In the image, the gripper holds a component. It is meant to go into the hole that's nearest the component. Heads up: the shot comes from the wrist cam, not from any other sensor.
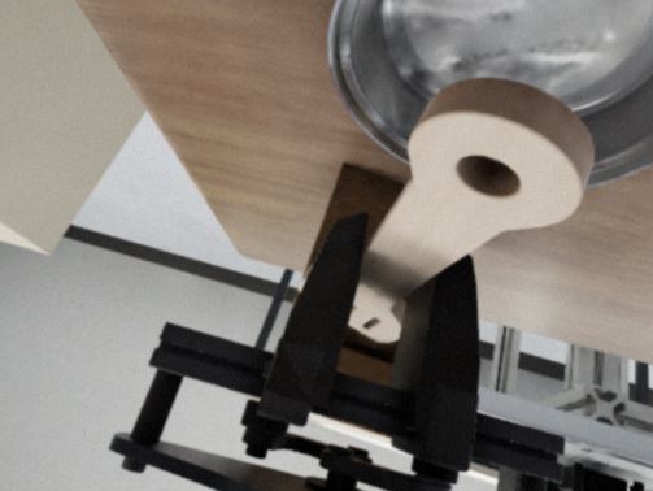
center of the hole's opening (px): (357,341)
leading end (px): (343,312)
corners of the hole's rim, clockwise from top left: (311,316), (407,348), (403,367), (305,334)
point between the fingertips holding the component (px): (395,249)
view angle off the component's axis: 13 deg
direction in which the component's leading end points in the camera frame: [-0.17, 0.37, 0.91]
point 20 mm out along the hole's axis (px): (368,333)
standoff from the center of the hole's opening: 5.0 mm
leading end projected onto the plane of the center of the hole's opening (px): (341,315)

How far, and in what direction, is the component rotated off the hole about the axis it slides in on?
11 degrees clockwise

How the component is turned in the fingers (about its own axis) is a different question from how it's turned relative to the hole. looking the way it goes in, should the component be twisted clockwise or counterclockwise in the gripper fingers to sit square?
counterclockwise

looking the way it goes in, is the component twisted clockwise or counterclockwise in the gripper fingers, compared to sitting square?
clockwise

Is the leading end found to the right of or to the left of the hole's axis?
left

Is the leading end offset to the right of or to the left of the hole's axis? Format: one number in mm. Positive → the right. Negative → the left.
-7.1

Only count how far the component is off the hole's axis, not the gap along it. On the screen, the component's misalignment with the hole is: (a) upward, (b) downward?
(a) upward

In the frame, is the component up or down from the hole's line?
It's up from the line in the frame.

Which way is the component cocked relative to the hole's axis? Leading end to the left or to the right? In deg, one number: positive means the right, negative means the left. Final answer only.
2

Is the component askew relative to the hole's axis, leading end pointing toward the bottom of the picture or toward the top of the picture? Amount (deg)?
up, 4 deg
